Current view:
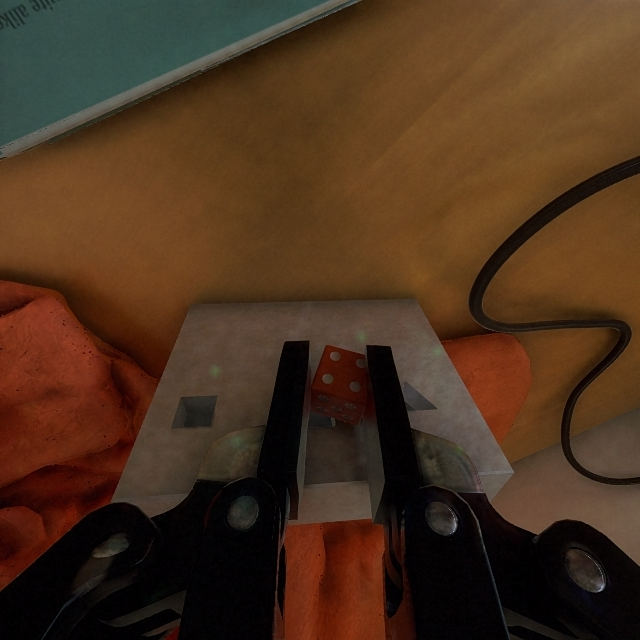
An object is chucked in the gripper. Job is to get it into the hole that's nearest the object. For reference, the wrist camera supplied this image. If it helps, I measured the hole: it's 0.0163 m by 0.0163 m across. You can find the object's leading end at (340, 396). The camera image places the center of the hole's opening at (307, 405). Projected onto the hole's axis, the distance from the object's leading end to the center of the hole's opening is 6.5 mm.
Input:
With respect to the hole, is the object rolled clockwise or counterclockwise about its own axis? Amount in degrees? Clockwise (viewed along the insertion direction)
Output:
Clockwise, 21 degrees
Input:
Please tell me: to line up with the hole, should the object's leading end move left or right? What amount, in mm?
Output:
Left, 10.0 mm
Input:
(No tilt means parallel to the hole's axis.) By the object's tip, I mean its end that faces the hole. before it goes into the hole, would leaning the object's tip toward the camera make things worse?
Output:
no
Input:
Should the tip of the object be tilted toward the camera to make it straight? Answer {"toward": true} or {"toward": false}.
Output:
{"toward": true}
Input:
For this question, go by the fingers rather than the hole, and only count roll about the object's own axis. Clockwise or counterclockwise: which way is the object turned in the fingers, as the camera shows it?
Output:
clockwise
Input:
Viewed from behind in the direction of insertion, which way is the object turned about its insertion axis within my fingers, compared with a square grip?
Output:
Clockwise
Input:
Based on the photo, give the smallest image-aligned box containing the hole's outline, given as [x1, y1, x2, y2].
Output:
[280, 384, 335, 429]
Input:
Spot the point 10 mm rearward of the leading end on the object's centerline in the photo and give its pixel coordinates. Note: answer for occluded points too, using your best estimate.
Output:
(343, 380)
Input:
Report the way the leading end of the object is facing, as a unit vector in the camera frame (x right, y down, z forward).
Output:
[-0.03, 0.63, 0.78]
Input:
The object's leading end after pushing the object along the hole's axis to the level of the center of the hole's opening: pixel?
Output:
(338, 409)
